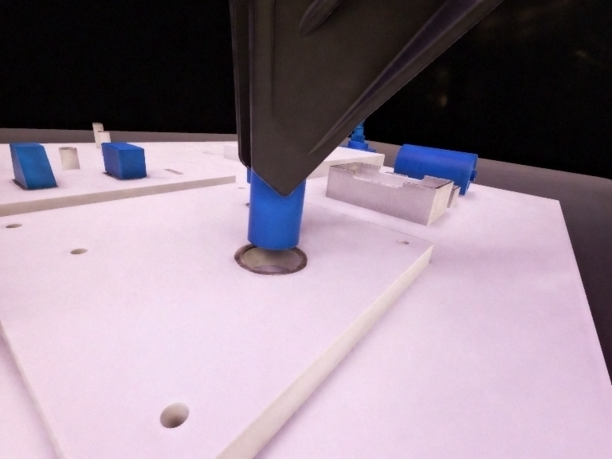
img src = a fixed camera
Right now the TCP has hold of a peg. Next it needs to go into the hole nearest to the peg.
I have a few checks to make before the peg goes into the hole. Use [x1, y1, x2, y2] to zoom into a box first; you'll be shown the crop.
[210, 180, 350, 320]
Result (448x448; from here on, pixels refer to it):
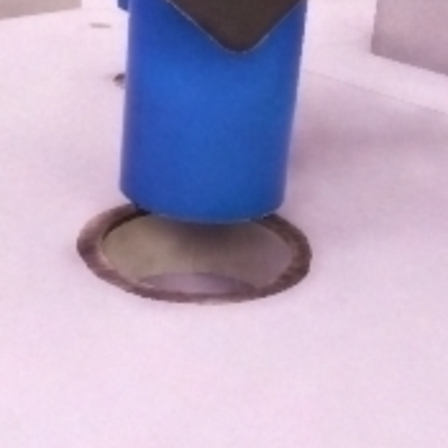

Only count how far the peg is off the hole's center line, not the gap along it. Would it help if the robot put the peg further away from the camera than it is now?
No

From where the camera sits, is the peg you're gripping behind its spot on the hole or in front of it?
Behind

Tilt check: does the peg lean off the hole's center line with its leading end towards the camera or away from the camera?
Towards

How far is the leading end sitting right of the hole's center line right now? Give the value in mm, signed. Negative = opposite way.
0.1
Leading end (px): [202, 193]
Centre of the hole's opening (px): [198, 244]
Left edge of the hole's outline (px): [100, 239]
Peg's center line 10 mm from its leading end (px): [211, 94]
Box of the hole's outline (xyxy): [100, 204, 292, 293]
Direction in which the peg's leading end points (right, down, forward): [-0.12, 0.94, 0.31]
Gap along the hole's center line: 2.9 mm
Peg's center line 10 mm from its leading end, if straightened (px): [208, 95]
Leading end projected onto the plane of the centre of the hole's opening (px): [200, 220]
